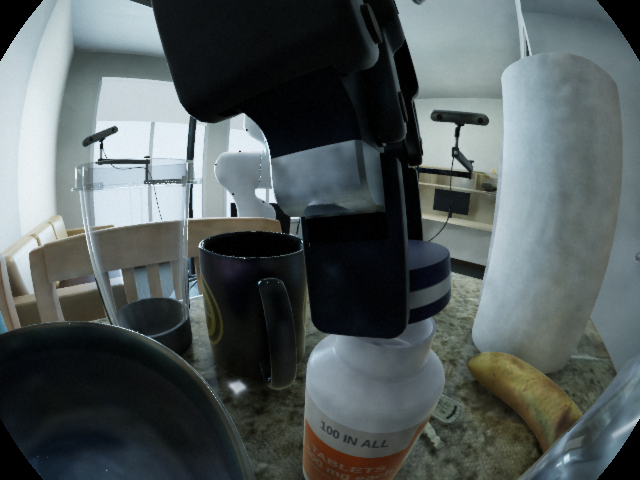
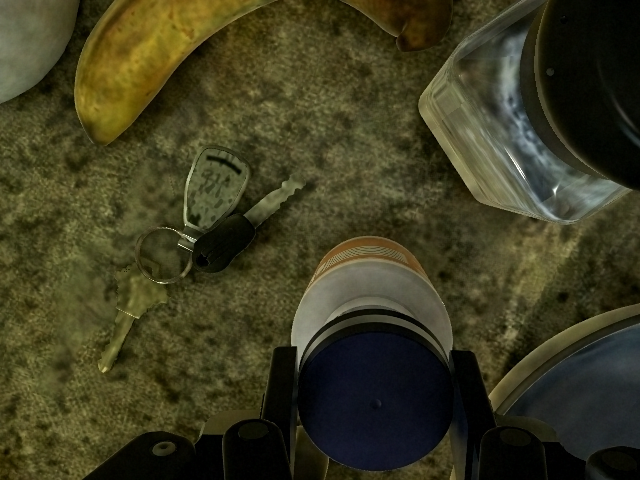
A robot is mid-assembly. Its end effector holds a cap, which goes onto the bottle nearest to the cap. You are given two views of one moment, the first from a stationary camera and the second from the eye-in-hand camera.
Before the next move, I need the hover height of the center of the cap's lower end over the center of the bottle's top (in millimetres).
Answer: 8.1

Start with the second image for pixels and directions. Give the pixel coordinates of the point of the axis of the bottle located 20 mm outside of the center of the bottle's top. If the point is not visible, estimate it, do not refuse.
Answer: (373, 383)

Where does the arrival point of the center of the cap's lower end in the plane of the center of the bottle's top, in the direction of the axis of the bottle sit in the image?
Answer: (373, 368)

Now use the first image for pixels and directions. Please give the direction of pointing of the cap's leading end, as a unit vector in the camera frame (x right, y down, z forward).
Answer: [0.11, 0.98, 0.17]

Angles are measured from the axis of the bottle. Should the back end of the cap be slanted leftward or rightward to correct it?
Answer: It should be slanted rightward.

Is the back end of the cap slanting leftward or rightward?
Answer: It slants leftward.

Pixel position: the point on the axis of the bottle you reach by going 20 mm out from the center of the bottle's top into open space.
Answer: (398, 258)

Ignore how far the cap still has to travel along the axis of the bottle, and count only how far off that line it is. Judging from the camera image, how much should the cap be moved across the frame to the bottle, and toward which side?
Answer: 2.4 mm toward the right

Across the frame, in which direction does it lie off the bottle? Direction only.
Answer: left

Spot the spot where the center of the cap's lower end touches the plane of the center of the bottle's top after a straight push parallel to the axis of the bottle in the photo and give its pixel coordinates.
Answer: (381, 317)

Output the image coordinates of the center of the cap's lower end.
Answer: (385, 294)

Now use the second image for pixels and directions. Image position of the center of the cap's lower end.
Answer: (373, 378)

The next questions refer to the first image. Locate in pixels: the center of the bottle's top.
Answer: (388, 318)

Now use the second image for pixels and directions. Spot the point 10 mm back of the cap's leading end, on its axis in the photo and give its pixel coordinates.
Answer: (375, 397)

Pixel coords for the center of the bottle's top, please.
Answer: (372, 360)

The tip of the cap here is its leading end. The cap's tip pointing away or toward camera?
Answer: toward

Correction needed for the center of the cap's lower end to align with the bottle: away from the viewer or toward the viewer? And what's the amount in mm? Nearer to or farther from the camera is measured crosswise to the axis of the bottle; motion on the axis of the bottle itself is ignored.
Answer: 2.4 mm toward

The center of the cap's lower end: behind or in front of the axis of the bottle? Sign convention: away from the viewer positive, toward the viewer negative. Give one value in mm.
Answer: 2.4
